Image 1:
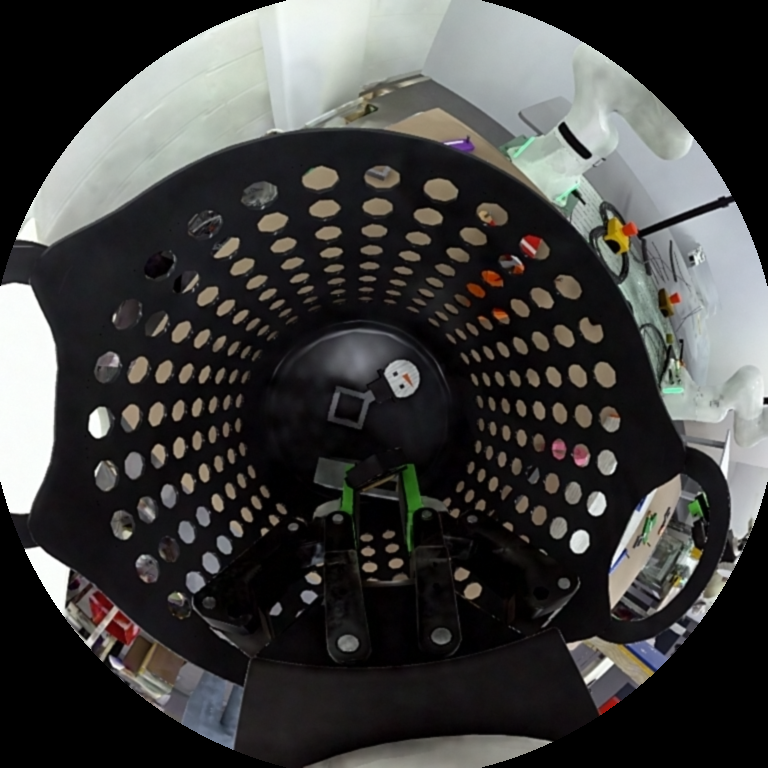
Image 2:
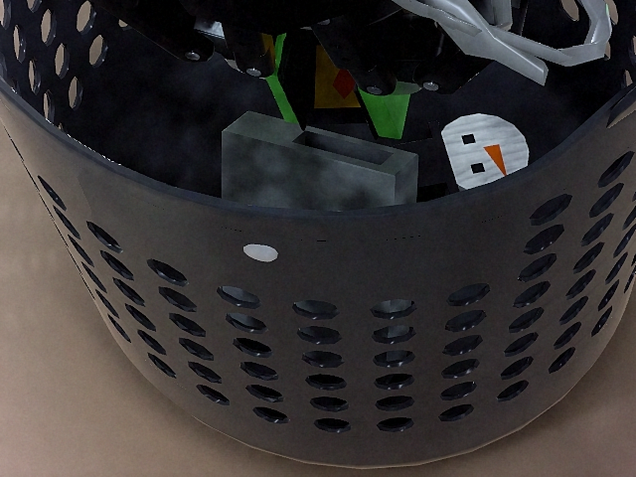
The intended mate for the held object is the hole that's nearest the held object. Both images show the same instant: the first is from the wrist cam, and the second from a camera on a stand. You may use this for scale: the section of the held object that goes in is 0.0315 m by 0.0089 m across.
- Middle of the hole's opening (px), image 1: x=375, y=480
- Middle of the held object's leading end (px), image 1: x=374, y=479
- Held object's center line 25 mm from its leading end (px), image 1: x=375, y=475
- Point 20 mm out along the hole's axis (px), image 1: x=376, y=477
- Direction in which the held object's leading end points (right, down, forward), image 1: [-0.05, 0.44, 0.90]
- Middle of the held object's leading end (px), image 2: x=341, y=119
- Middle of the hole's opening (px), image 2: x=342, y=147
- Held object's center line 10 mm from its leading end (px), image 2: x=342, y=90
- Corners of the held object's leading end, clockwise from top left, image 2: x=299, y=114, x=379, y=112, x=383, y=123, x=302, y=125
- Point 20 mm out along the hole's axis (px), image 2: x=344, y=91
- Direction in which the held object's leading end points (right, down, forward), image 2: [-0.03, 0.87, 0.48]
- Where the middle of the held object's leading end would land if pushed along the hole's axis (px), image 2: x=340, y=147
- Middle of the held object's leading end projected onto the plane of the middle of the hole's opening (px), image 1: x=374, y=481
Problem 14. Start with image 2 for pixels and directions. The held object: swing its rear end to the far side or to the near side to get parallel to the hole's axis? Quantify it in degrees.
0°
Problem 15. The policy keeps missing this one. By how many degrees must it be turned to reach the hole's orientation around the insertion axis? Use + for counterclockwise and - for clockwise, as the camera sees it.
-35°
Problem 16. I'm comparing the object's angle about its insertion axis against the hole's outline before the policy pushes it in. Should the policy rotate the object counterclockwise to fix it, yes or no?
No.
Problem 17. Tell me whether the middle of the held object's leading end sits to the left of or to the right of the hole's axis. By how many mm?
0.6 mm left
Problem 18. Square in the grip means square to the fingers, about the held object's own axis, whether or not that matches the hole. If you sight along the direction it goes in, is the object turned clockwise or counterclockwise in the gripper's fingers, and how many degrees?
Counterclockwise, 23 degrees
